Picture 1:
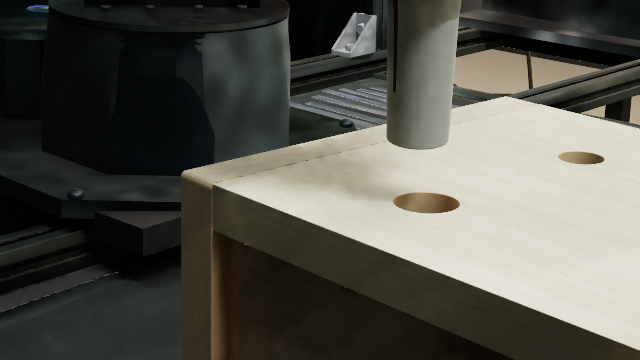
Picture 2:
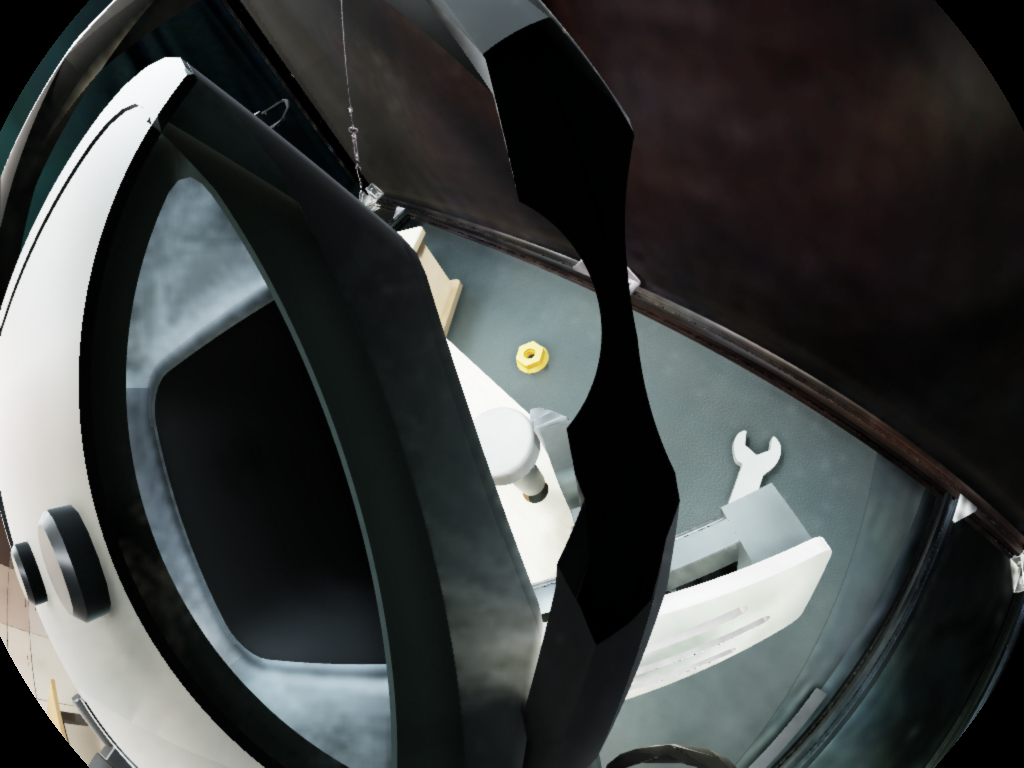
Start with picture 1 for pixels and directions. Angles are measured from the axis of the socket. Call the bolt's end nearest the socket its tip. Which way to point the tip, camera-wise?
Toward the camera.
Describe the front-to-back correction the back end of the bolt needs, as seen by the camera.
Leaning away from the camera
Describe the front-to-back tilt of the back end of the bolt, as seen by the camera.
Leaning toward the camera
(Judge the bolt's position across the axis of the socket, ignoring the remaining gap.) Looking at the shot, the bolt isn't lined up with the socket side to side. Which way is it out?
Left
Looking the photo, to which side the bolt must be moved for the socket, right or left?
Right
